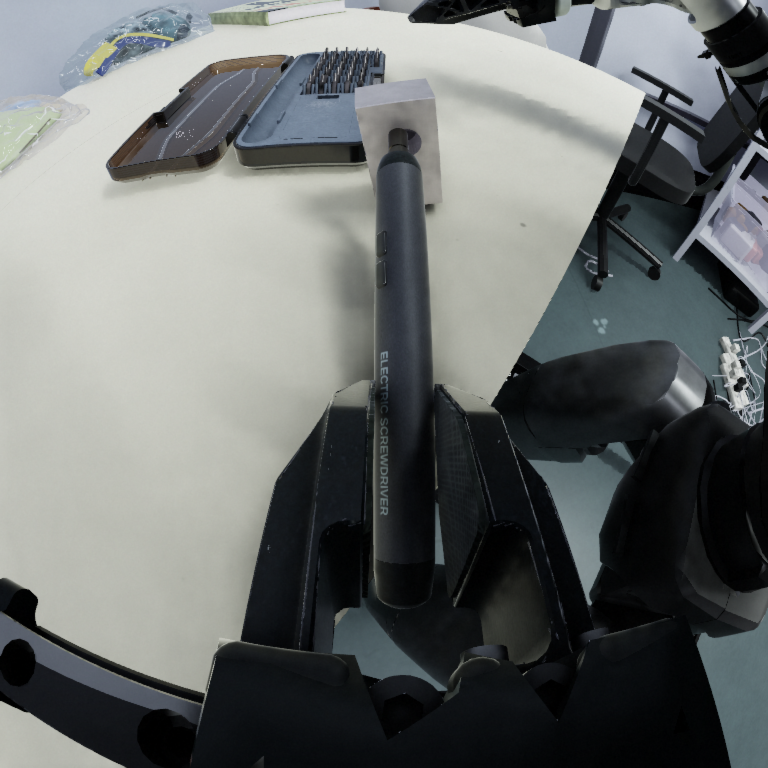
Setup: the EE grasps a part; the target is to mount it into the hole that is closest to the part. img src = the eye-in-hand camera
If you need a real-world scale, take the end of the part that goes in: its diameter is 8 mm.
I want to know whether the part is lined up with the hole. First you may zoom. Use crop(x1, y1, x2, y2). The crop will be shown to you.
crop(340, 80, 460, 200)
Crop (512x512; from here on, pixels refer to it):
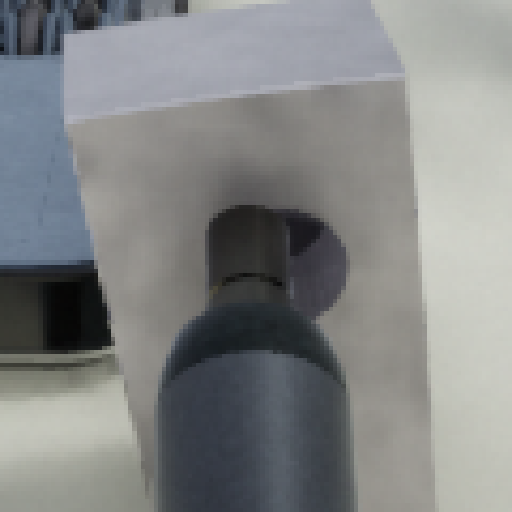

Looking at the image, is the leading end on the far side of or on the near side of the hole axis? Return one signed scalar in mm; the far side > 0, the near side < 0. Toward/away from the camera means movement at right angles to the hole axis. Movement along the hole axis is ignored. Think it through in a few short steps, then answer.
Leading end at (247, 232), hole at (276, 270)
Gap along the axis ≈ 1.8 mm
Pushed straight in, it lands at (245, 223)
Its miss has a component of 51.7 px to the near side
Scale that way ≈ 9.09 px/mm
Offset = 51.7 / 9.09 = 5.7 mm
=> -5.7

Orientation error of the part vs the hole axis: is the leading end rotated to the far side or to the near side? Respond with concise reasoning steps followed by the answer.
Leading end at (247, 232)
30 mm back along its center line: (254, 465)
If it were straight, that would be at (281, 397)
The difference has a component of 68.4 px to the far side
At about 10.21 px/mm, that's 68.4 / 10.21 = 6.7 mm
Its back end leans asin(6.7 / 30) = 13° that way, so its leading end points to the near side
=> Near side

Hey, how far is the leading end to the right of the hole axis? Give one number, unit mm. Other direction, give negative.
-1.9

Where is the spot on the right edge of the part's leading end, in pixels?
(289, 227)

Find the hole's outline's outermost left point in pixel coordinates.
(204, 284)

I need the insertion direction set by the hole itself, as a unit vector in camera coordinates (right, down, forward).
[-0.06, -0.90, 0.44]

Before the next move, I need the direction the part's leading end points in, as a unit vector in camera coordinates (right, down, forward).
[0.00, -0.98, 0.21]
